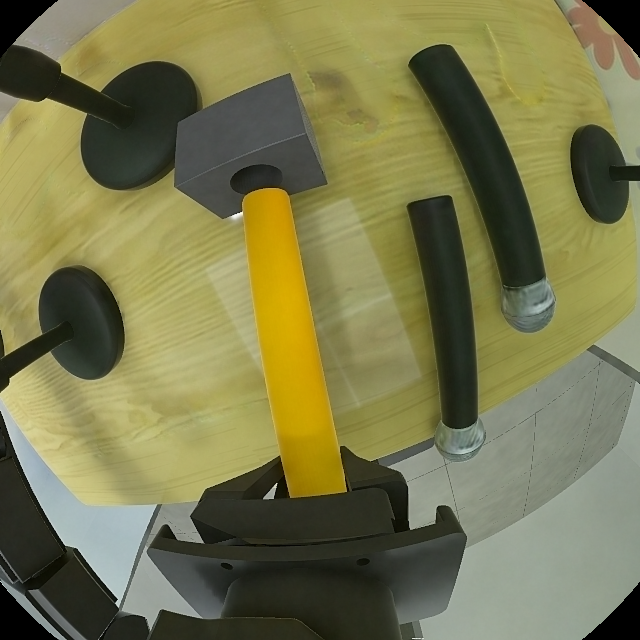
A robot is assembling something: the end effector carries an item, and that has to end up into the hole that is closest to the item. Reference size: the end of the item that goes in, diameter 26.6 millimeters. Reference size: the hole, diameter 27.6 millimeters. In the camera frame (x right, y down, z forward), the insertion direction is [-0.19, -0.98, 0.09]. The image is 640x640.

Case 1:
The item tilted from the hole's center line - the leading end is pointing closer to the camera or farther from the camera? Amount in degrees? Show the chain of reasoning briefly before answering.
If it were straight, the item would be seen about 58° from end-on
It's seen about 67° from end-on
Its back end leans 67 - 58 = 9° farther from the camera, so its leading end points closer to the camera
Answer: Closer, 9°
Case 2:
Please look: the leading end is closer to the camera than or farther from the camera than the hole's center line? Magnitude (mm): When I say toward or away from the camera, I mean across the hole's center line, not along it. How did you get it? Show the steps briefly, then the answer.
Leading end at [264, 196], hole at [256, 180]
Gap along the axis ≈ 7.0 mm
Pushed straight in, it lands at [263, 185]
Its miss has a component of 5.7 px farther from the camera
Scale that way ≈ 1.04 px/mm
Offset = 5.7 / 1.04 = 5.5 mm
Answer: Farther, 5.5 mm
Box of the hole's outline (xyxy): [230, 164, 283, 194]
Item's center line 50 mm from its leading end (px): [278, 289]
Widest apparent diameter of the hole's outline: 54 px
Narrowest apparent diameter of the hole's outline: 30 px
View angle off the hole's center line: 55°
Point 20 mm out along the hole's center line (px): [261, 213]
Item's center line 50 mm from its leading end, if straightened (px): [279, 287]
